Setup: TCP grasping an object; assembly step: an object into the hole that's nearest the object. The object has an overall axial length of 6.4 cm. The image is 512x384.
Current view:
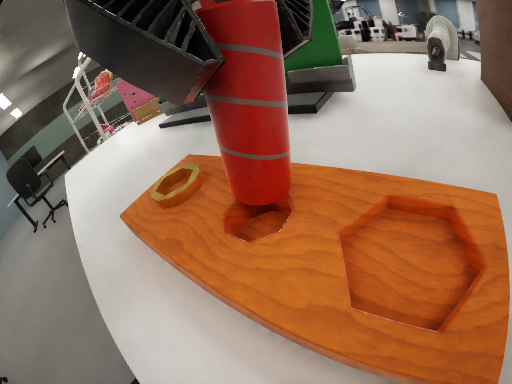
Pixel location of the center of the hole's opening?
[256, 211]
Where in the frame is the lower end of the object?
[261, 184]
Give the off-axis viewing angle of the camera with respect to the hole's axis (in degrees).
49
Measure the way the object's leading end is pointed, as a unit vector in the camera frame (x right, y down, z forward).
[0.14, 0.72, 0.68]
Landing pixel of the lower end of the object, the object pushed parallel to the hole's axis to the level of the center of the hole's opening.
[264, 193]
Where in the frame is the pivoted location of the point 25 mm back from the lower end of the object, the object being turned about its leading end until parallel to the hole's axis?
[239, 127]
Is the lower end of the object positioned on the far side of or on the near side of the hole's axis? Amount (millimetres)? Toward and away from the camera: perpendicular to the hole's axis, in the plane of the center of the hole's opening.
8.2 mm to the far side
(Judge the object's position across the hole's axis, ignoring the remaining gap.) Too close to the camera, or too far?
Too far.
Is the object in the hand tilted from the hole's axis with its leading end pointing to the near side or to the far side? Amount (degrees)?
8 deg to the far side
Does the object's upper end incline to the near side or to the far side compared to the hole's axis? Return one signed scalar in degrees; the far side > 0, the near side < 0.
-8
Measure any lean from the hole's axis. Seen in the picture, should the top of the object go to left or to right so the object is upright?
left
